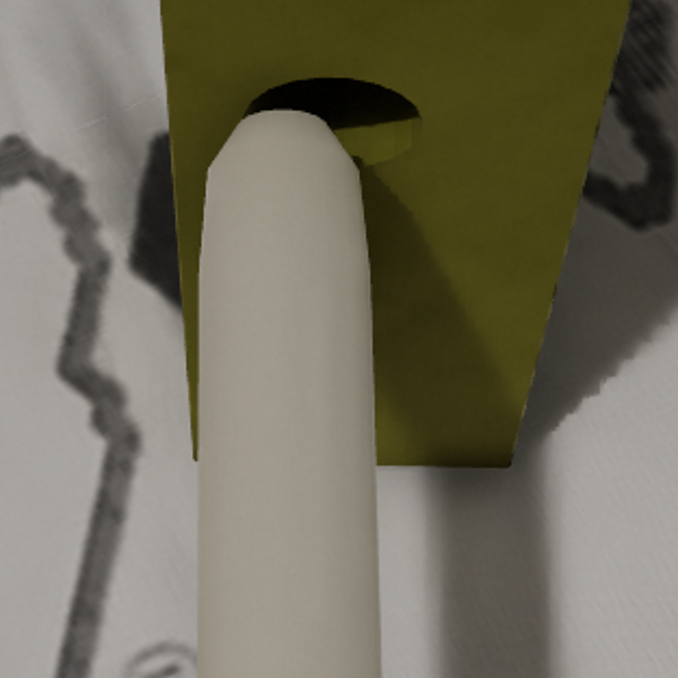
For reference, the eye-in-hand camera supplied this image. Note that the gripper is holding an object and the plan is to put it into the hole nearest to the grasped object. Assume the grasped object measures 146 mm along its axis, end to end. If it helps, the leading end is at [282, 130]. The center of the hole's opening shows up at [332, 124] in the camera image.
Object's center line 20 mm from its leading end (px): [286, 364]
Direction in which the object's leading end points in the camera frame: [-0.03, -0.92, 0.38]
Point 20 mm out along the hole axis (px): [331, 353]
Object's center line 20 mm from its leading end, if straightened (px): [278, 364]
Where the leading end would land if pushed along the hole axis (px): [283, 109]
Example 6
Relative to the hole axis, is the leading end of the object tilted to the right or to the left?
Left
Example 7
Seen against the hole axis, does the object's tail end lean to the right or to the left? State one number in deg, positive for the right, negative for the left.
+2
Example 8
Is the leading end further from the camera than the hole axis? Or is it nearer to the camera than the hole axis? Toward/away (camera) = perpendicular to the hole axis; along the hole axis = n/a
Nearer
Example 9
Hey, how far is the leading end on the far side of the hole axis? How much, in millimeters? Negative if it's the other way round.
-1.7
